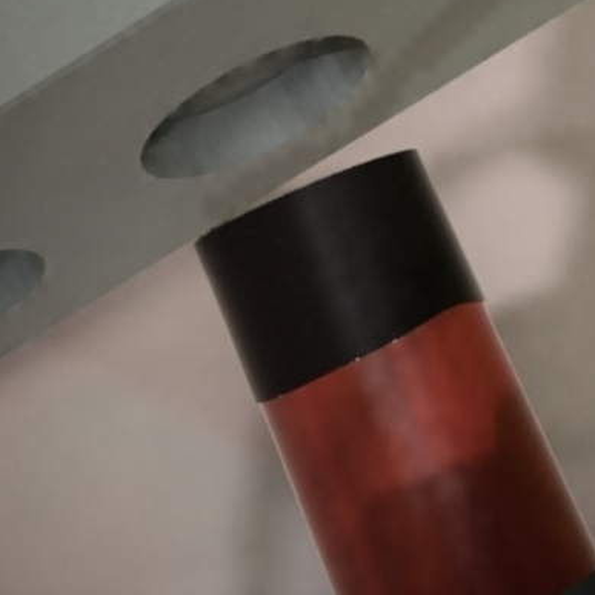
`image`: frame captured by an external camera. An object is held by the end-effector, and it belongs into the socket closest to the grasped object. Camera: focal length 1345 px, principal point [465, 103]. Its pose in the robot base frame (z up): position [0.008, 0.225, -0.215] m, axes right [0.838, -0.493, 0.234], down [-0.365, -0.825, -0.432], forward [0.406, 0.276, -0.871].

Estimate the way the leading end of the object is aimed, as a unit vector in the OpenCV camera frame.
[-0.40, -0.91, 0.10]
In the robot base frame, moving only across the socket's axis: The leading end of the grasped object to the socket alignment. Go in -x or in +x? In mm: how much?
0.2 mm -x
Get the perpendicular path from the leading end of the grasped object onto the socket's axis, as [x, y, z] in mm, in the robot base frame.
[-0.2, 0.0, 0.4]
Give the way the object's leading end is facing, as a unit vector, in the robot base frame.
[0.04, 0.98, 0.21]
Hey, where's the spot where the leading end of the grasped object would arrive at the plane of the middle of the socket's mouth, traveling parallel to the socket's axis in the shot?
[259, 110]
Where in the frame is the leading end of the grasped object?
[306, 196]
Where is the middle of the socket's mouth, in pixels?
[258, 109]
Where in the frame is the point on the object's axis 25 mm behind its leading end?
[374, 357]
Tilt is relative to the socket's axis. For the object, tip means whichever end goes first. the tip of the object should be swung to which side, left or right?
left
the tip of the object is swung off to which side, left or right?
right
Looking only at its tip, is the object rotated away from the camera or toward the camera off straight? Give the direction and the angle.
Toward the camera, 11°
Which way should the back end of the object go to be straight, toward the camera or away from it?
Toward the camera, by 11°.
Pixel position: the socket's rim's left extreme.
[144, 170]
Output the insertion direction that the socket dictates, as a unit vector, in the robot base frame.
[0.00, 1.00, 0.00]
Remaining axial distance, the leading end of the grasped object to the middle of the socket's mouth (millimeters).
15.0 mm
